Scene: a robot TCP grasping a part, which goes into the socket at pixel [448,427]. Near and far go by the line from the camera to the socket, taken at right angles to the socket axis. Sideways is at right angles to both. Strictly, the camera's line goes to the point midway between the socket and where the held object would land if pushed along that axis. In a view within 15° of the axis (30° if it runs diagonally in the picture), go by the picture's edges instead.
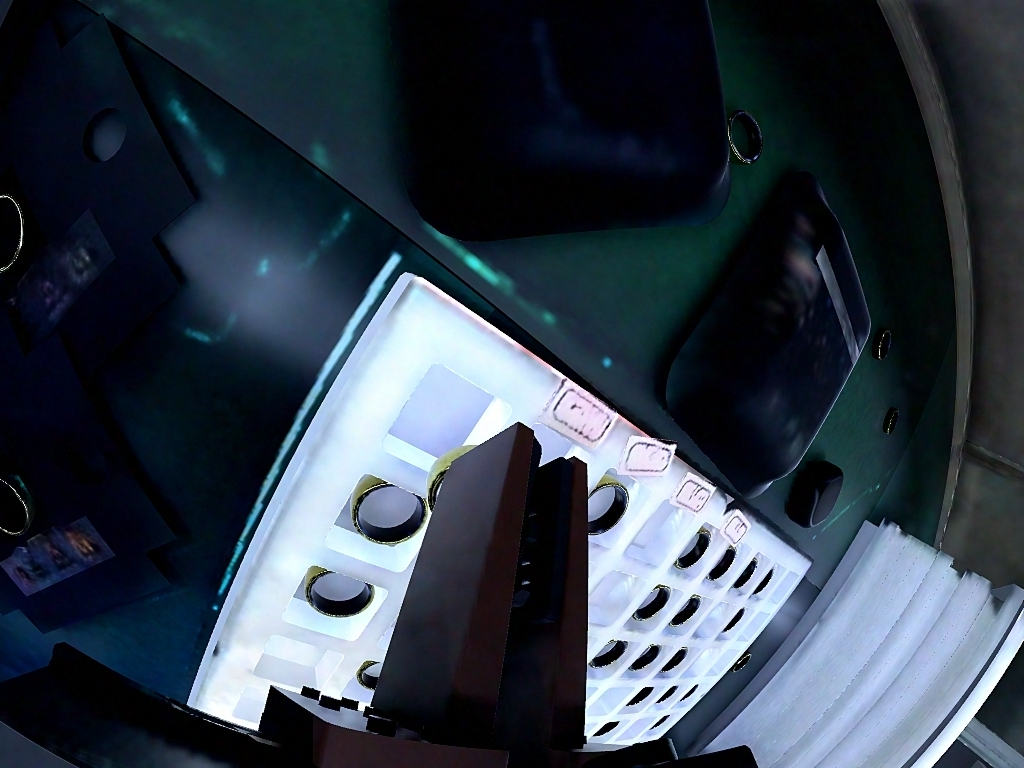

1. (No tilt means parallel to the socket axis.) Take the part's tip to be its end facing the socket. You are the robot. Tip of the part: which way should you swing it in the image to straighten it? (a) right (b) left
b
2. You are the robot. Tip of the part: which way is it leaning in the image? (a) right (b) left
a
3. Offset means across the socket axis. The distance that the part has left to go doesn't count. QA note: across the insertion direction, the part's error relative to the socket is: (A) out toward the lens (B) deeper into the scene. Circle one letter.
B
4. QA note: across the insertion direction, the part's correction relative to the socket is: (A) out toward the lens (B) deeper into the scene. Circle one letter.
A
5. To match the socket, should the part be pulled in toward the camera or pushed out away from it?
Pulled in
